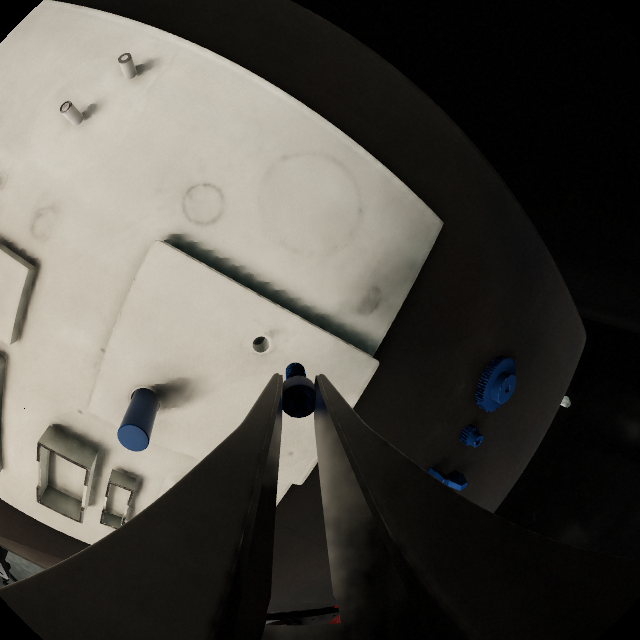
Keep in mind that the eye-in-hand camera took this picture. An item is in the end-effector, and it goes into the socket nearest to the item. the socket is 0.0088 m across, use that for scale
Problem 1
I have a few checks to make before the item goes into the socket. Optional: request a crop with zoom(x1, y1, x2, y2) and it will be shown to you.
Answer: zoom(210, 300, 350, 440)
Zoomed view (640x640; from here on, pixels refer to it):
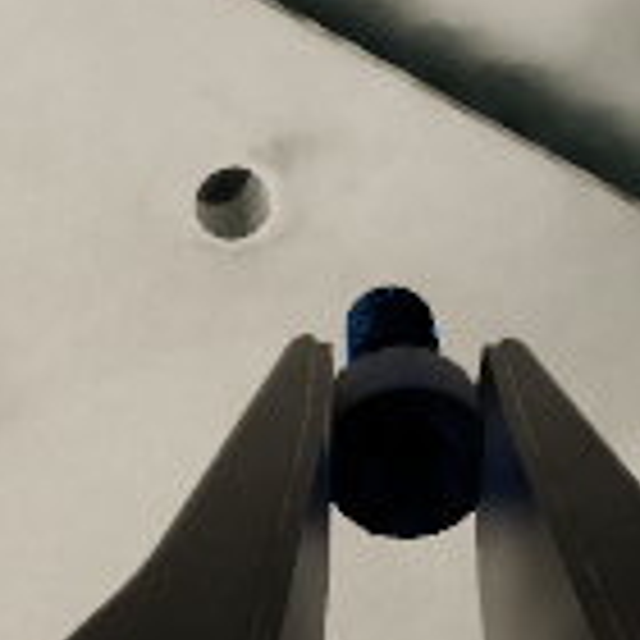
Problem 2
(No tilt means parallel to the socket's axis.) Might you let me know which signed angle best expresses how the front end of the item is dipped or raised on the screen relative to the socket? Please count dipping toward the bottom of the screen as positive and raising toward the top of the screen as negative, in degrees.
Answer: +3°
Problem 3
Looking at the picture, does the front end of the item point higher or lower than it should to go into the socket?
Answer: lower
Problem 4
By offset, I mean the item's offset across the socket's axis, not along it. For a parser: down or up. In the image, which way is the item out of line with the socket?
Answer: up
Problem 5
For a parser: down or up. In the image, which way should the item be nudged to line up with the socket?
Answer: down
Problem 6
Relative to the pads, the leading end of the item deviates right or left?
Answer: left
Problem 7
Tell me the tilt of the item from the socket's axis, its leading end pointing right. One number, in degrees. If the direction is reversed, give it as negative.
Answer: 13
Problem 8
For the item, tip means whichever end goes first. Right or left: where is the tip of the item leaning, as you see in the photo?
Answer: right
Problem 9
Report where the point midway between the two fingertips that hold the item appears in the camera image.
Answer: (396, 371)
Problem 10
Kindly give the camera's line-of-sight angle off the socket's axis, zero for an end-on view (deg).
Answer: 20 deg
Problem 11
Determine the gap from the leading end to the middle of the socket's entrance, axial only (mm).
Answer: 41 mm
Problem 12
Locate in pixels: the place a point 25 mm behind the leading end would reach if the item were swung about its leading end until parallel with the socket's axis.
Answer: (484, 453)
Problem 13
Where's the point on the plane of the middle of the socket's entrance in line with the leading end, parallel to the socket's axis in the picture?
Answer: (292, 189)
